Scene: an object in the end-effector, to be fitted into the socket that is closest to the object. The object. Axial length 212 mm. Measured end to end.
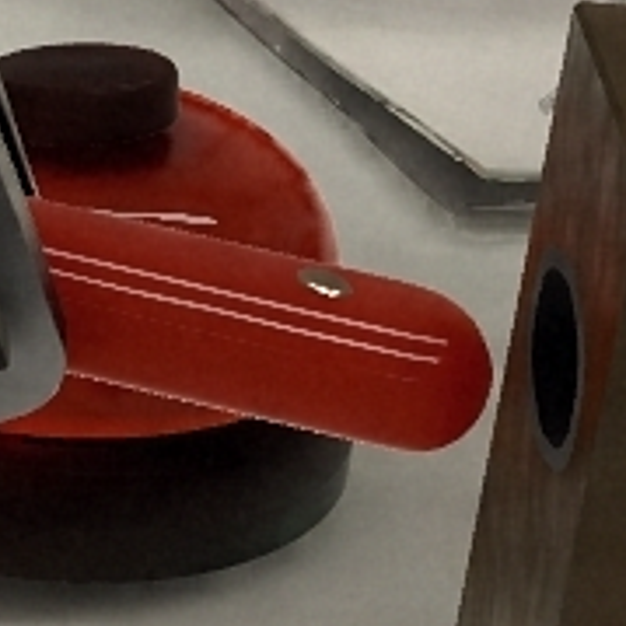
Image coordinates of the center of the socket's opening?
[554, 356]
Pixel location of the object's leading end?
[487, 385]
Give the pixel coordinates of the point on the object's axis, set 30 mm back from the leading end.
[129, 303]
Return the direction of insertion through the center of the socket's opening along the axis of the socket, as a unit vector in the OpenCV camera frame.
[0.96, 0.08, 0.27]
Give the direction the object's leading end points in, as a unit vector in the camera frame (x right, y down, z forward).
[0.91, 0.22, 0.34]
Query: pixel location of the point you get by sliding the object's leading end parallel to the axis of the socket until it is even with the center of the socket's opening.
[543, 389]
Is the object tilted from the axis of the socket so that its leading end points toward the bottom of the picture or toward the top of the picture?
down
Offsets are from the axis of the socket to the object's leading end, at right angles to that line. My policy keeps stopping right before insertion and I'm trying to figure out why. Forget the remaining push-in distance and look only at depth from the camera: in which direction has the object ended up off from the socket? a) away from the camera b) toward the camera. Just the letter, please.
a
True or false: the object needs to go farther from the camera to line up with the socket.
False
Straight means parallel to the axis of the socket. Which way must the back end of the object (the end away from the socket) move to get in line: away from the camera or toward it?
Away from the camera
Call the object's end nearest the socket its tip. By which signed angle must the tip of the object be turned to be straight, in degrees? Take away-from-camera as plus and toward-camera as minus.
-4.9°
